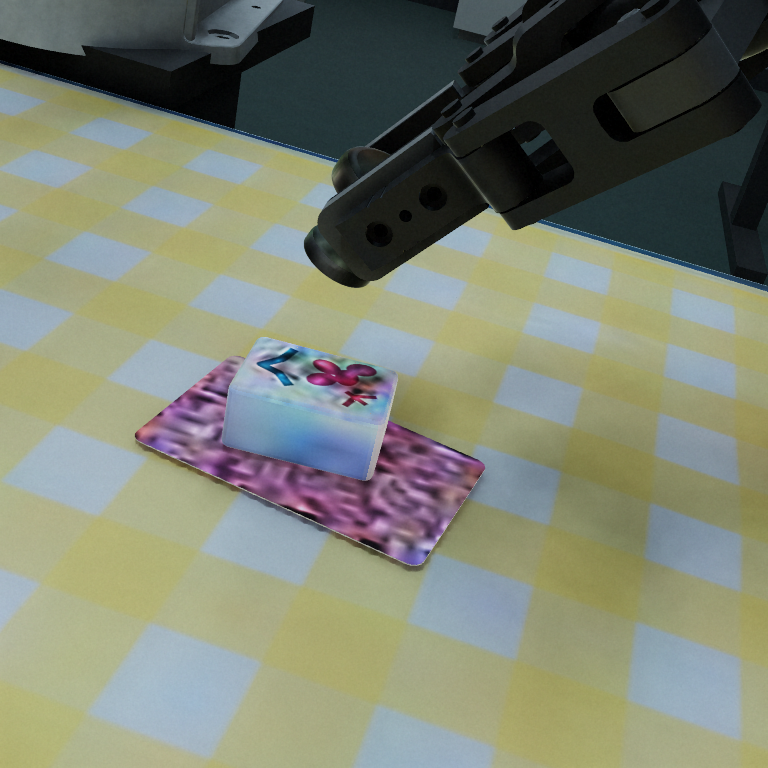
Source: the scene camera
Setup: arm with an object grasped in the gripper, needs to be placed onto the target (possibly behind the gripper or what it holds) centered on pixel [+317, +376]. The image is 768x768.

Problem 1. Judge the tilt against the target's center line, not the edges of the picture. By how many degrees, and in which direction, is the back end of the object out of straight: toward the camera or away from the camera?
5°, toward the camera
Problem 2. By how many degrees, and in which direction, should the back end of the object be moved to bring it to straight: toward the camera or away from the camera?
5°, away from the camera
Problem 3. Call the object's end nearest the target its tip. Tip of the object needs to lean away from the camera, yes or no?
No
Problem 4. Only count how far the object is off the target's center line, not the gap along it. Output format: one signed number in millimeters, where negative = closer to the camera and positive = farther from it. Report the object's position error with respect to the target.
8.5
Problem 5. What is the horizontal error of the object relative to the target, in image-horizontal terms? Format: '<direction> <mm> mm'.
left 1.1 mm
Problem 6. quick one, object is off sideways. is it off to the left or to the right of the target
to the left
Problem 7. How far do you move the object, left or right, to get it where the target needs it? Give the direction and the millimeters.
1.1 mm right
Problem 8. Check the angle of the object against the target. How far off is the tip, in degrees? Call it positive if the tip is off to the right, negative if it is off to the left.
-23°
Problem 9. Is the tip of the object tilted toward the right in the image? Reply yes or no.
no
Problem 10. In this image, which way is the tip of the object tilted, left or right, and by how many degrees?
Left, 23 degrees
